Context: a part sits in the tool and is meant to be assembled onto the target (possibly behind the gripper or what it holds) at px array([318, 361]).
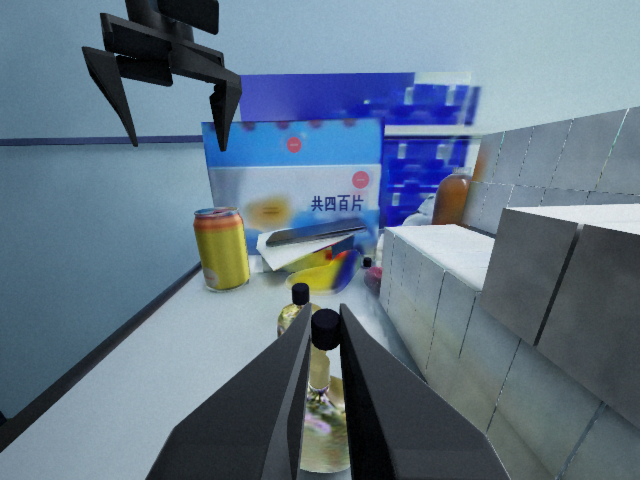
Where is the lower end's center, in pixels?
(325, 338)
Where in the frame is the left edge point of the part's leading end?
(311, 338)
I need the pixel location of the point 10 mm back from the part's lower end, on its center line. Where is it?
(326, 323)
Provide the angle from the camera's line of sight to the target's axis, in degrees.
42
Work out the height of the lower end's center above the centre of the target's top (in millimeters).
12.7
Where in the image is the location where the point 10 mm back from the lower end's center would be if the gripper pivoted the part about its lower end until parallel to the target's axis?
(325, 322)
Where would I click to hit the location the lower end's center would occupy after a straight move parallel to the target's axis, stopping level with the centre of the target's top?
(326, 357)
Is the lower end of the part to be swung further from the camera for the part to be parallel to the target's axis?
no
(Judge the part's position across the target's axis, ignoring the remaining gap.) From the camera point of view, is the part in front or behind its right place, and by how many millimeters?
Behind, 2.4 mm
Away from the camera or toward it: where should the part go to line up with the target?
Toward it
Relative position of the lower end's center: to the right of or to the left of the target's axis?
right
